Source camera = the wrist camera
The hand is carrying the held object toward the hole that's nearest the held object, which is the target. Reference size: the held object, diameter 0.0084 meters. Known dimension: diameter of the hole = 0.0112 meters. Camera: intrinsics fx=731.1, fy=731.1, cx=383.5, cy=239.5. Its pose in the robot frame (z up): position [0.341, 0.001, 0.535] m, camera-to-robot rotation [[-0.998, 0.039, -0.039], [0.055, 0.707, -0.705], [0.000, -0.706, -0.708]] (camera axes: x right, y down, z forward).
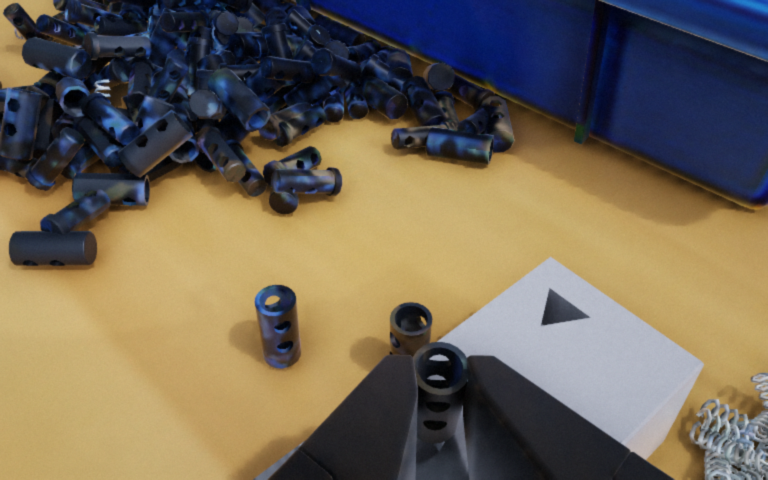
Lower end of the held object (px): (432, 419)
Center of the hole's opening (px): (411, 430)
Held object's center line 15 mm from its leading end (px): (438, 377)
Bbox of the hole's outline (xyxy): [376, 400, 445, 462]
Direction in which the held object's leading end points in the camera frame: [-0.01, 0.61, 0.80]
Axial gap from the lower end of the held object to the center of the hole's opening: 1 mm
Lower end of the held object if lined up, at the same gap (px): (411, 427)
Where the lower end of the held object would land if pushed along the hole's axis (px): (432, 423)
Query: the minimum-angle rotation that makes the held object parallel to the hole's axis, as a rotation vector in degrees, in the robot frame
[8, 0, 0]
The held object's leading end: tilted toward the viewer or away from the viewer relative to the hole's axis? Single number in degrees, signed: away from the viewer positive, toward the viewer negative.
7
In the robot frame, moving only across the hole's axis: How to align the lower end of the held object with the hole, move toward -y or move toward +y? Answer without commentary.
+y
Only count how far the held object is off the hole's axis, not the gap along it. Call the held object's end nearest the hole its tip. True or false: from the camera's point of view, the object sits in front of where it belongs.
False
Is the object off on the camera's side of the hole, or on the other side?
the other side
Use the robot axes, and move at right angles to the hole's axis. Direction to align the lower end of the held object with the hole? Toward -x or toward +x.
+x
